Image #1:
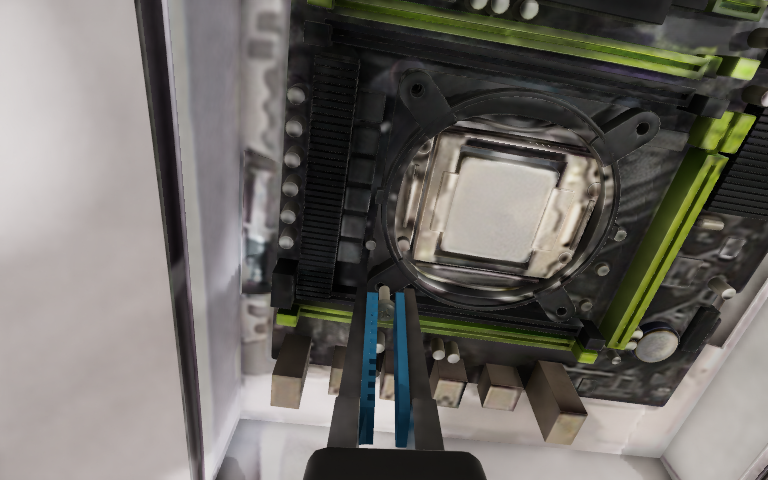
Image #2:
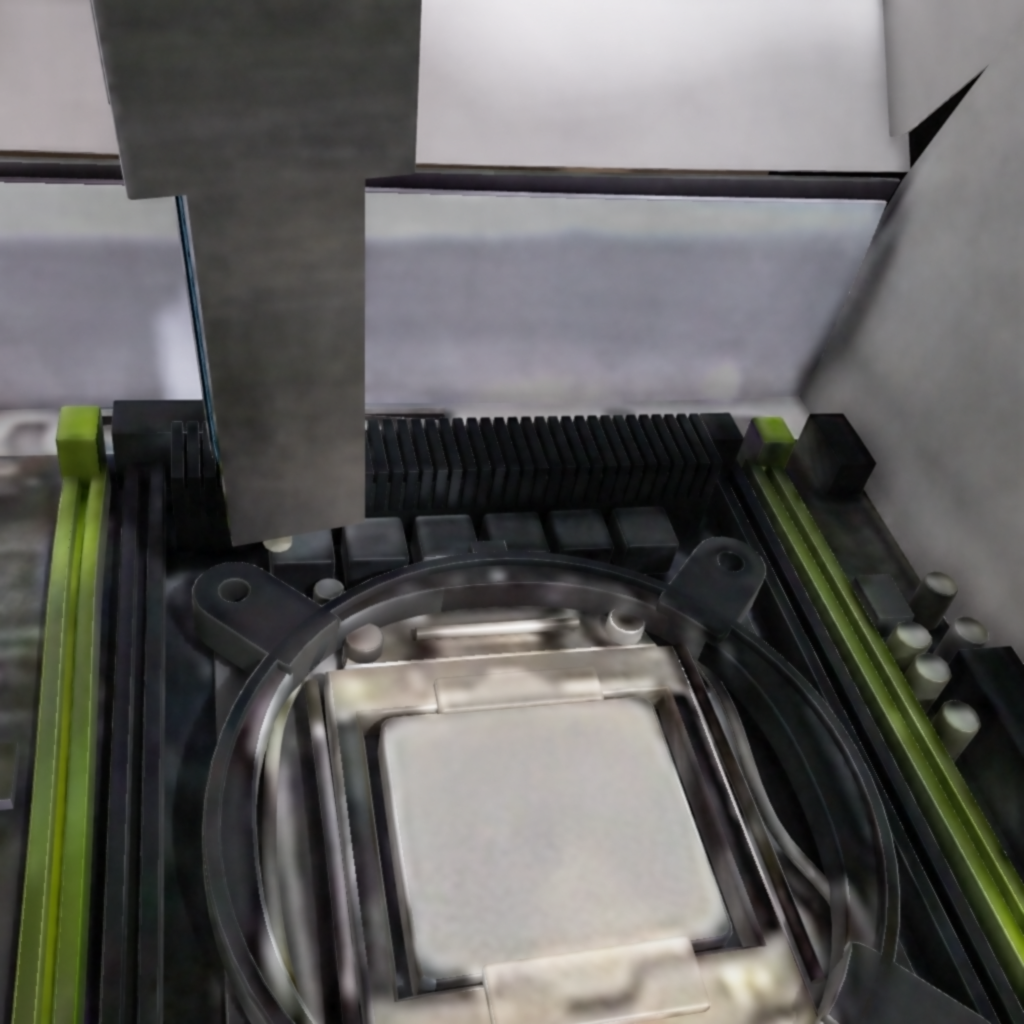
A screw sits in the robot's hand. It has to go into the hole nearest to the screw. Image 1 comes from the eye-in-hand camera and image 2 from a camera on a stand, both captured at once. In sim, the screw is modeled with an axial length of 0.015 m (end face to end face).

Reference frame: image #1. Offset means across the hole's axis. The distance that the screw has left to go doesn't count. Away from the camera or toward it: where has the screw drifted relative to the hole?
Toward it
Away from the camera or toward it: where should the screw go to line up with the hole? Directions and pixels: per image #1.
Away from it
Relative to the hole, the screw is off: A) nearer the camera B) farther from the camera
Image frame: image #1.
A
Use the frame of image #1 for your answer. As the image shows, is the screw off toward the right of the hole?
Yes
